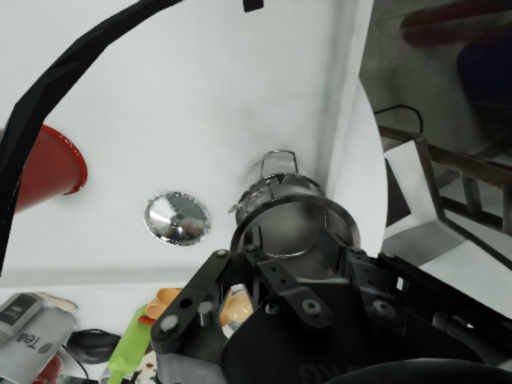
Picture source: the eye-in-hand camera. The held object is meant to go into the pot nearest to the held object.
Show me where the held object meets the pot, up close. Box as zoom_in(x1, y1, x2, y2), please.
zoom_in(180, 140, 370, 330)
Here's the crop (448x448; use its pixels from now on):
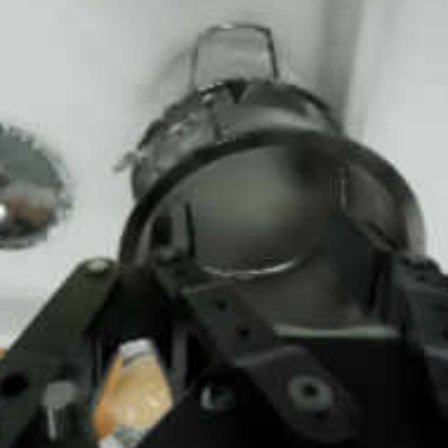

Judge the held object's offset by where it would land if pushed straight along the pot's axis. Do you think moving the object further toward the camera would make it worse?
No

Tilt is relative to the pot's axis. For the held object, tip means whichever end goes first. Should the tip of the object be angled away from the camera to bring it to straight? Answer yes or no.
no

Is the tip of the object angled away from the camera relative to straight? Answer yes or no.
yes

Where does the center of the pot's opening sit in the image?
(242, 184)

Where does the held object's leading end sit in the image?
(248, 197)

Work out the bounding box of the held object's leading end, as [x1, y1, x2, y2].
[151, 106, 345, 275]

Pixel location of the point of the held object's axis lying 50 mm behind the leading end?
(274, 282)

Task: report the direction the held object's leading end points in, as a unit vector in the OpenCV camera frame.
[-0.02, -0.37, 0.93]

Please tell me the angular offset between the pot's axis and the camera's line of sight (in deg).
35 degrees

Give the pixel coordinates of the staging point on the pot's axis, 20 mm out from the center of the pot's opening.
(250, 213)

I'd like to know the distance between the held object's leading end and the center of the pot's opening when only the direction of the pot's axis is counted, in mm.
4.4 mm

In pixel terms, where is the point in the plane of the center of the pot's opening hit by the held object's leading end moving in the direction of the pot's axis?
(246, 191)

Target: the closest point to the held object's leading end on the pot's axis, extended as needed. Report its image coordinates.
(244, 190)

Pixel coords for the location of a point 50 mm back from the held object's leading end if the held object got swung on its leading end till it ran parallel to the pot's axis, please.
(274, 291)
